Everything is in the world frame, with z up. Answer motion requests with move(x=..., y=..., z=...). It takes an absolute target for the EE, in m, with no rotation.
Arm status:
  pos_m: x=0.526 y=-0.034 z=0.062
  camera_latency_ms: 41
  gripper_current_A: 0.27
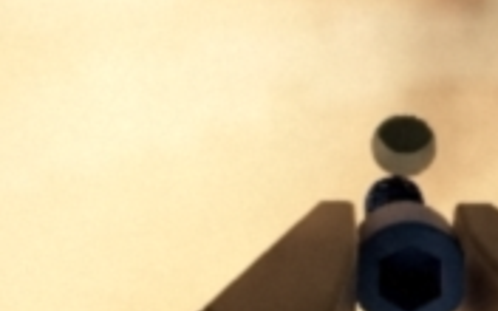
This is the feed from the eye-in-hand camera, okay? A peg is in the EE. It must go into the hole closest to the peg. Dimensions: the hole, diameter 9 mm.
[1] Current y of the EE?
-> -0.034

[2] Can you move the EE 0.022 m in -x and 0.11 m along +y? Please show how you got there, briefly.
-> Now at x=0.526 y=-0.034 z=0.062
Move by x=-0.022 y=0.110 z=0.000
x: 0.526 - 0.022 = 0.504
y: -0.034 + 0.110 = 0.076
z: 0.062 + 0.000 = 0.062
Final answer: move(x=0.504, y=0.076, z=0.062)
